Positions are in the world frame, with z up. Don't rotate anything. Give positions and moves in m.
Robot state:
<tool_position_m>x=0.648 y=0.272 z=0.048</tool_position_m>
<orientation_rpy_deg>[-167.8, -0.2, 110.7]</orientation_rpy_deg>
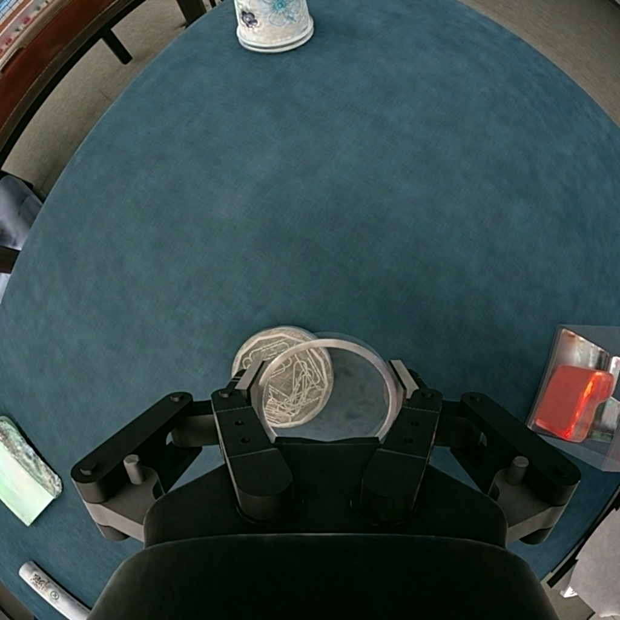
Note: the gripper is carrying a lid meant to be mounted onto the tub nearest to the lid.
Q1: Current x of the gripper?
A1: 0.648
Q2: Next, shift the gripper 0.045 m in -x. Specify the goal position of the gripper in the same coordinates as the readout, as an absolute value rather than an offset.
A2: x=0.603 y=0.272 z=0.048
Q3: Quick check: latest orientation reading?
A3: [-167.8, -0.2, 110.7]
